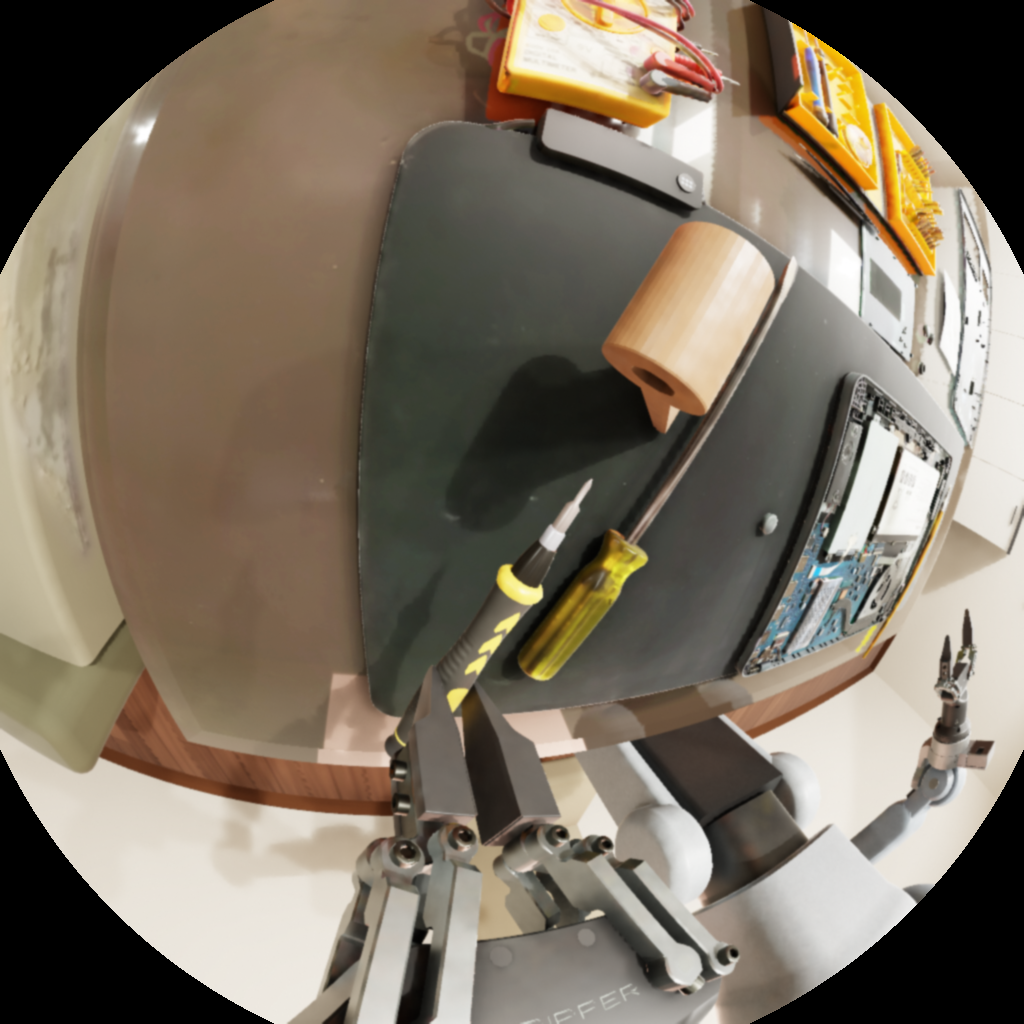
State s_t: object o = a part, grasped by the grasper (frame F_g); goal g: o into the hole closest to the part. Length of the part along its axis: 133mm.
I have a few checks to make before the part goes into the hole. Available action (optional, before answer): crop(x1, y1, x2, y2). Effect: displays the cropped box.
crop(480, 290, 790, 600)
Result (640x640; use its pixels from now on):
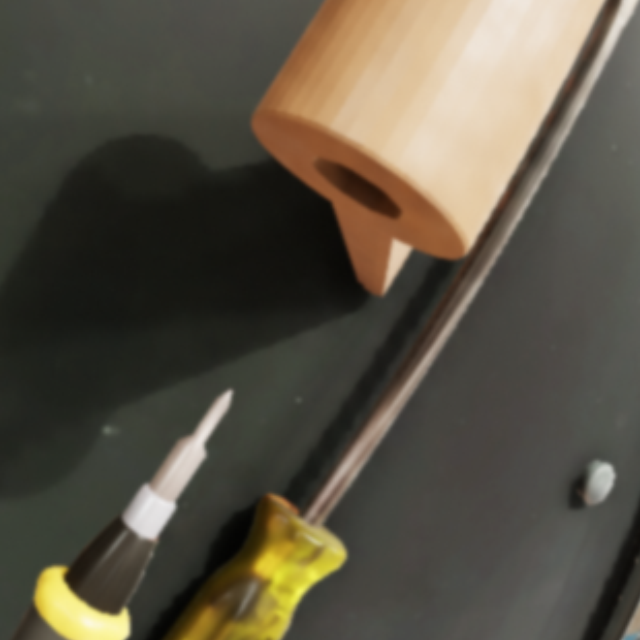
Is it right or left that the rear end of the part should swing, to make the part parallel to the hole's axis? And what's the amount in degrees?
1° right
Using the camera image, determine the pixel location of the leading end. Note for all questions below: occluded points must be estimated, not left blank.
(231, 390)
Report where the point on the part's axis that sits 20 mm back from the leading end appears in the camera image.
(146, 515)
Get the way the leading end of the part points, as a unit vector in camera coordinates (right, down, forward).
[0.52, -0.81, -0.26]
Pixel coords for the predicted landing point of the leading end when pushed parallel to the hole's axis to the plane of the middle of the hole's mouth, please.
(359, 186)
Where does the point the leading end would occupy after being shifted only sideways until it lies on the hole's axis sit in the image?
(231, 389)
